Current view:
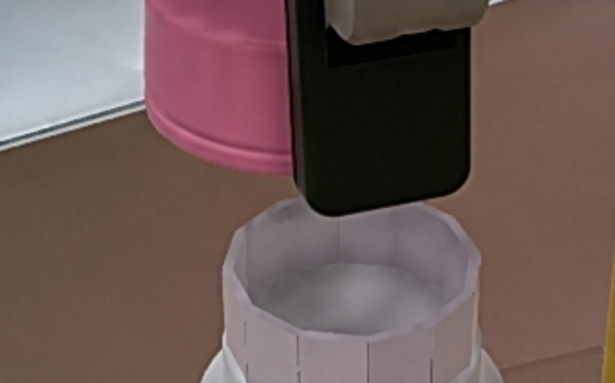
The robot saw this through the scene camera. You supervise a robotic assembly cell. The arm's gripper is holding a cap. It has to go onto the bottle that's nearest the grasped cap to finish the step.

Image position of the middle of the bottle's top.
(352, 261)
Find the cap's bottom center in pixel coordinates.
(293, 106)
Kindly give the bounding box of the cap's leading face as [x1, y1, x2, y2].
[145, 40, 440, 181]
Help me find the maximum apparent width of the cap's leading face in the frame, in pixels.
295 px
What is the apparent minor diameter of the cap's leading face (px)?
141 px
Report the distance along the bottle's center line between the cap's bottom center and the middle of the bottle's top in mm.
12.7 mm
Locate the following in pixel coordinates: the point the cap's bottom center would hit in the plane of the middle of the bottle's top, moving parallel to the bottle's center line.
(295, 183)
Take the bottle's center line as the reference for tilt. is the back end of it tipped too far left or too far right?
right
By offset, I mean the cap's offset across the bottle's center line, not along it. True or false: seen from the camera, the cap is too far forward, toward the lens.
False
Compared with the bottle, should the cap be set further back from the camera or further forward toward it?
Further forward
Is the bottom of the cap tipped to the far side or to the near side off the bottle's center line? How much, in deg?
Near side, 4°
